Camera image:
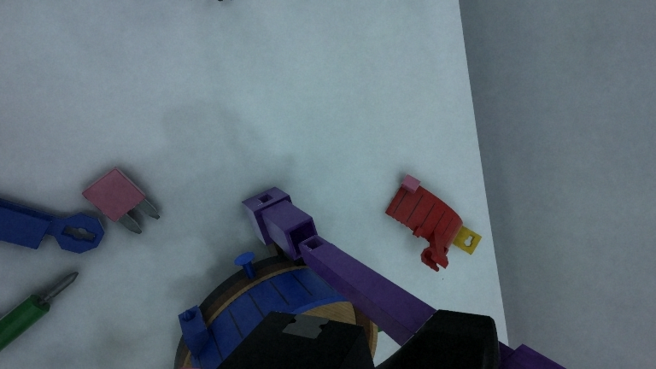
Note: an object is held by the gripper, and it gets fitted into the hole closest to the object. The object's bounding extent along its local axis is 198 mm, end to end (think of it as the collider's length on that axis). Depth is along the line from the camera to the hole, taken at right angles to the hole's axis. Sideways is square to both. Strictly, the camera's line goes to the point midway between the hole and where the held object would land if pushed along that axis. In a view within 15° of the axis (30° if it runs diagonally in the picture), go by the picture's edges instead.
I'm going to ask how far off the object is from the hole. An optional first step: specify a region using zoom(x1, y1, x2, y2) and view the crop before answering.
zoom(260, 180, 360, 280)
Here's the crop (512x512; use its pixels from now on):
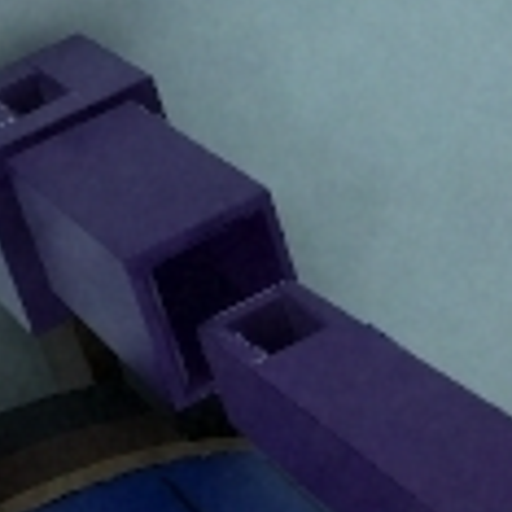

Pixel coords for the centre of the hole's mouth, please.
(223, 300)

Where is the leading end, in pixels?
(246, 339)

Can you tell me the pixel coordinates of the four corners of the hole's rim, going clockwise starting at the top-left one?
(145, 267), (260, 209), (298, 330), (186, 390)

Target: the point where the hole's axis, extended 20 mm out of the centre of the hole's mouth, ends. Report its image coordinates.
(284, 348)

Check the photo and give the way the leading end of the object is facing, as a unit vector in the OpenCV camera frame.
[-0.44, -0.13, 0.89]

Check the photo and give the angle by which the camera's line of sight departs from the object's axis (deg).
29

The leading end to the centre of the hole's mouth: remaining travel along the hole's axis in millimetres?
10.9 mm

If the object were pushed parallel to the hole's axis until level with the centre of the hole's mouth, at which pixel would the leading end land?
(214, 313)

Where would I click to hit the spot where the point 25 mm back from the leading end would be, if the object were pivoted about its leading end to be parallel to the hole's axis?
(328, 406)

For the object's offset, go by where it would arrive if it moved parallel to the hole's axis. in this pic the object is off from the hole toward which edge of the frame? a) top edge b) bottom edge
b

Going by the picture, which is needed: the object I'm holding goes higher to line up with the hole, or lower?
higher

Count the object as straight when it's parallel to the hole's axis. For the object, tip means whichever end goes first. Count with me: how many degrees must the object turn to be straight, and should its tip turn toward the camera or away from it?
6 degrees, toward the camera.

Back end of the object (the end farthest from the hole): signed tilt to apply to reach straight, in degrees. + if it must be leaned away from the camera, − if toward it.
6°

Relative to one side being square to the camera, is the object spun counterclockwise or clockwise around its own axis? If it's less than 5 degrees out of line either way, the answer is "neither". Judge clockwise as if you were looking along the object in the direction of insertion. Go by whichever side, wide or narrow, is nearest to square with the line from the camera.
clockwise
